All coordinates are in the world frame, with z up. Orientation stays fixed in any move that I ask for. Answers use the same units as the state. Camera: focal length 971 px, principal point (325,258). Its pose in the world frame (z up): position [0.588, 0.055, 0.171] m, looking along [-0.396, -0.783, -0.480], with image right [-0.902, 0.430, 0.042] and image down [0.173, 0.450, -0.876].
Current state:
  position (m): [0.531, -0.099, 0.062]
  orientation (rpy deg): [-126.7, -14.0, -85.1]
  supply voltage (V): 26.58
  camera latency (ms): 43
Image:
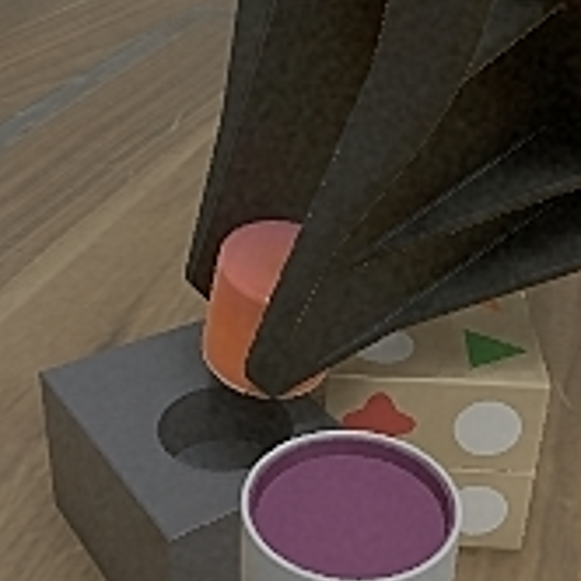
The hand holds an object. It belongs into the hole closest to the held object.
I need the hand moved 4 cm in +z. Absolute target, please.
[0.531, -0.099, 0.102]
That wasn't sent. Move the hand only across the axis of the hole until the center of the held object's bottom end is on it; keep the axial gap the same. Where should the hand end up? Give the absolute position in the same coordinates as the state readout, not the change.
[0.541, -0.096, 0.062]
